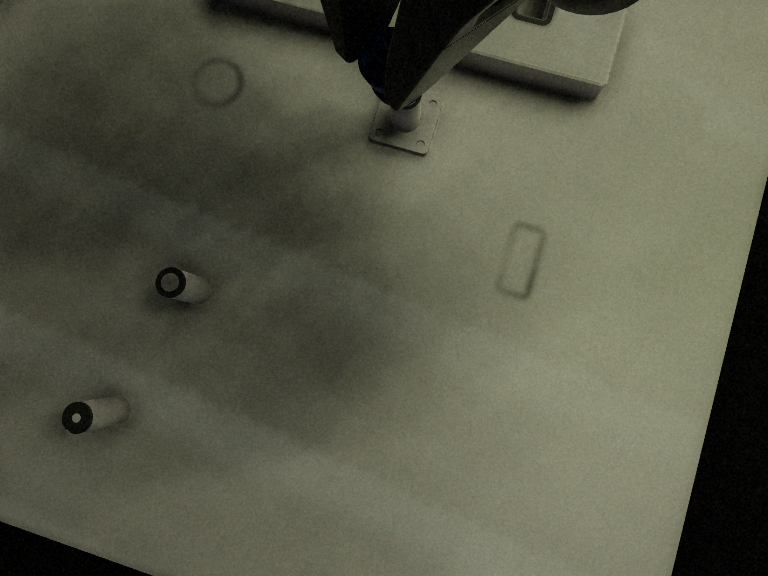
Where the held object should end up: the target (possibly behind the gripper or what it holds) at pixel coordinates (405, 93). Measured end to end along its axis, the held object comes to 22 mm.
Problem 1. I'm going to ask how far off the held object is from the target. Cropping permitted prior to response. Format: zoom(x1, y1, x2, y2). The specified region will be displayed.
zoom(340, 0, 480, 140)
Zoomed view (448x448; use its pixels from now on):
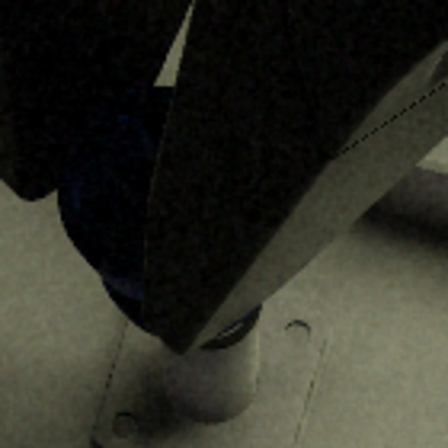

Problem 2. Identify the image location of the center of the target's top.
(209, 297)

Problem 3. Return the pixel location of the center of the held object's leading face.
(193, 249)

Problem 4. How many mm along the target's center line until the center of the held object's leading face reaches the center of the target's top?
5.2 mm

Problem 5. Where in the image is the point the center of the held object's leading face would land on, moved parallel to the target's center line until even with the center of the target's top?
(194, 282)

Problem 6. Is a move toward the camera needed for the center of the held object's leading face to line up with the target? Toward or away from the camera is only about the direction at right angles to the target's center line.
yes

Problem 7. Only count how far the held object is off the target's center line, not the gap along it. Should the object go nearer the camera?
Yes

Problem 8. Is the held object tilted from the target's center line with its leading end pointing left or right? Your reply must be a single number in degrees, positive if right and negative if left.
12

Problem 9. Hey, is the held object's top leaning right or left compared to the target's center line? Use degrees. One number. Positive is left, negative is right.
12

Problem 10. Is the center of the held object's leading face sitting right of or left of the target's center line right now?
left

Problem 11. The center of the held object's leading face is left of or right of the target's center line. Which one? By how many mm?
left, 1.2 mm

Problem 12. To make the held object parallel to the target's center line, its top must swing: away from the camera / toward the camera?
away

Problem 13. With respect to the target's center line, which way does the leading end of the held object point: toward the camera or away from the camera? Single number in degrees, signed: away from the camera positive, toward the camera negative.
10
